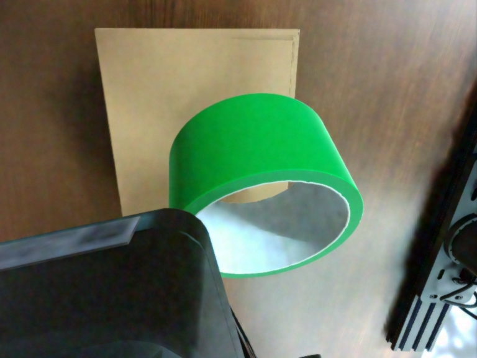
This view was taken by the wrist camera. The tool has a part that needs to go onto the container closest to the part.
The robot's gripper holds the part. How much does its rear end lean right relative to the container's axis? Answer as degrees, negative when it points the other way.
5
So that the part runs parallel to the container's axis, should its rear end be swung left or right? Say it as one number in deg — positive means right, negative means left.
-5
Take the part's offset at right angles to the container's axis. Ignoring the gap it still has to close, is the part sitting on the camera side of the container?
Yes
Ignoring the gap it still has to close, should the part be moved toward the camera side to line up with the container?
No
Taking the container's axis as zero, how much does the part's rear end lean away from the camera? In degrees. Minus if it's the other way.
27
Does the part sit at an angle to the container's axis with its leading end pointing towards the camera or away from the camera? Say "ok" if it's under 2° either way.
Towards
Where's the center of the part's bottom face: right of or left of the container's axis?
Right
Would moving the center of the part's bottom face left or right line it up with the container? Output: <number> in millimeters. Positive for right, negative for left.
-30.4
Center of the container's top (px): (204, 168)
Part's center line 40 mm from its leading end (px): (263, 220)
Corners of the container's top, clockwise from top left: (92, 25), (300, 28), (283, 269), (130, 275)
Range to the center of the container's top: 23.5 cm
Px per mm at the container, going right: 1.3
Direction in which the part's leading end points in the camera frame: [-0.14, -0.74, 0.65]
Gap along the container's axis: 58.5 mm
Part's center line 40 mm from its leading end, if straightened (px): (258, 189)
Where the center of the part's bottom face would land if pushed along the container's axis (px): (242, 137)
